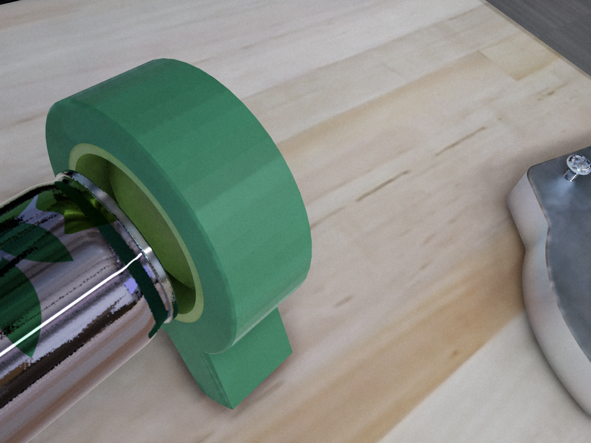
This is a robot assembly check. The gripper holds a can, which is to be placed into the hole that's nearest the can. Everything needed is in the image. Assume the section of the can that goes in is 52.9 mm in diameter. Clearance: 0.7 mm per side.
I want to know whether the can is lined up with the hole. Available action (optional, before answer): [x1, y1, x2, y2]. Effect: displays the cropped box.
[0, 110, 310, 420]
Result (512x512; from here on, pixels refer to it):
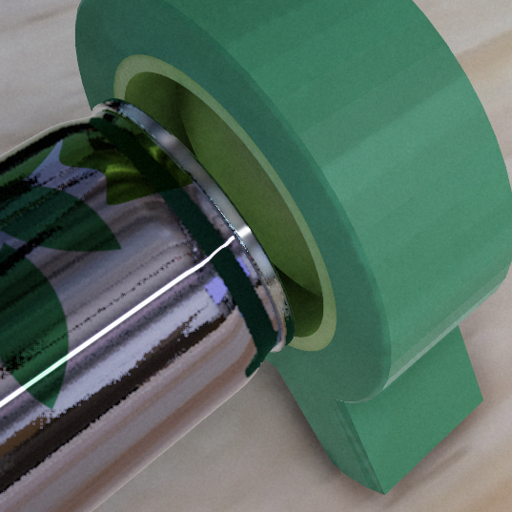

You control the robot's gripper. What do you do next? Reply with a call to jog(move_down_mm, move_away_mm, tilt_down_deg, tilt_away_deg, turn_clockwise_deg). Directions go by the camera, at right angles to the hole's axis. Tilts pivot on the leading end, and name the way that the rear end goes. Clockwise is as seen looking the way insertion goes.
jog(0.0, 0.2, -2, -3, 0)

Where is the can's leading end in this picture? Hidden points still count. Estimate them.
(197, 225)

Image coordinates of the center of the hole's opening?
(219, 211)

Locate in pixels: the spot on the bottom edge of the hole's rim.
(306, 336)

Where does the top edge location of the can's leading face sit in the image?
(104, 102)

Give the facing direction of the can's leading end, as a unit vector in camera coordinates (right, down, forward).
[0.67, -0.55, 0.50]

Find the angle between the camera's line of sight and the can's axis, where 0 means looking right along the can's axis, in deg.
76°

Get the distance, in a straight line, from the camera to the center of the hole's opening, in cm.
16.9 cm

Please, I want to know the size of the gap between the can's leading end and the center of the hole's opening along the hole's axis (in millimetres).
5 mm

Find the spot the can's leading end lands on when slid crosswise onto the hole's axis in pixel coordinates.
(197, 225)

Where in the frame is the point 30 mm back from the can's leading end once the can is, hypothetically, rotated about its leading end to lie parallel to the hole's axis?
(36, 329)

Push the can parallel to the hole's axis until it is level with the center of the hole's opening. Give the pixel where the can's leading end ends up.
(220, 211)
